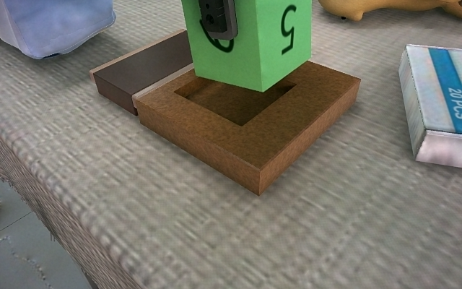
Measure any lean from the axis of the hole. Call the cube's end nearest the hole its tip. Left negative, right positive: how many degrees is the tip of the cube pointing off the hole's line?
6°
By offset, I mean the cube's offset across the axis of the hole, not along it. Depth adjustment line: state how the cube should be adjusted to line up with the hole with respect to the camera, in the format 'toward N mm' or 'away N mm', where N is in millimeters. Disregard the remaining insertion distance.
toward 11.2 mm
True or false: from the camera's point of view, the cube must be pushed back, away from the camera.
False
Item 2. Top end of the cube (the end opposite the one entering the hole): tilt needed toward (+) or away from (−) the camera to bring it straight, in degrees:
6°
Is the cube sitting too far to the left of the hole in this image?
No
